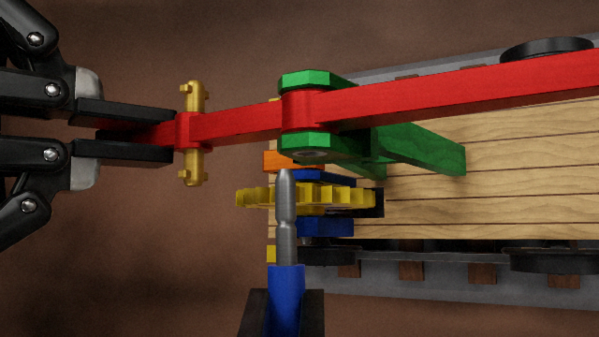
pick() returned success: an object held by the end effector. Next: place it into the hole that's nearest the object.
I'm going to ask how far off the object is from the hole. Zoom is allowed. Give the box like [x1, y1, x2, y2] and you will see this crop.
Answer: [220, 140, 370, 290]
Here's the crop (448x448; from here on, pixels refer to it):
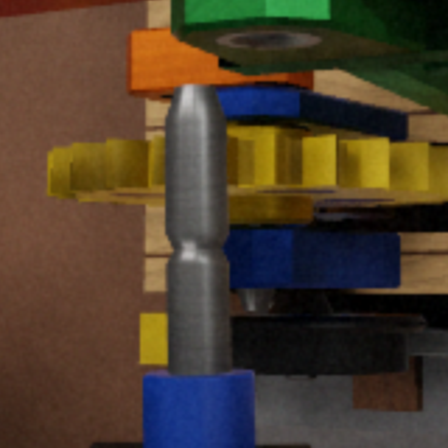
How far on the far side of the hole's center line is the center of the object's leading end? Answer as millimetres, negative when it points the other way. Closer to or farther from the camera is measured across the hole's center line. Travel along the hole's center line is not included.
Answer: -2.0
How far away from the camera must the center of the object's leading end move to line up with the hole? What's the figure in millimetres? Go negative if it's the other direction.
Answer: 2.0
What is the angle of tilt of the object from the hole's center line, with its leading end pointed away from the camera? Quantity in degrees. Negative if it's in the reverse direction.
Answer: -1
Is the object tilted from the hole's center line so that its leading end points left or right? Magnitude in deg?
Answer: 1° left
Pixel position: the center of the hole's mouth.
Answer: [268, 39]
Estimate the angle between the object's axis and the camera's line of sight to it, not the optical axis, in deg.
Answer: 83
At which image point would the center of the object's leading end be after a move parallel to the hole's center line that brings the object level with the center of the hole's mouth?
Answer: [195, 36]
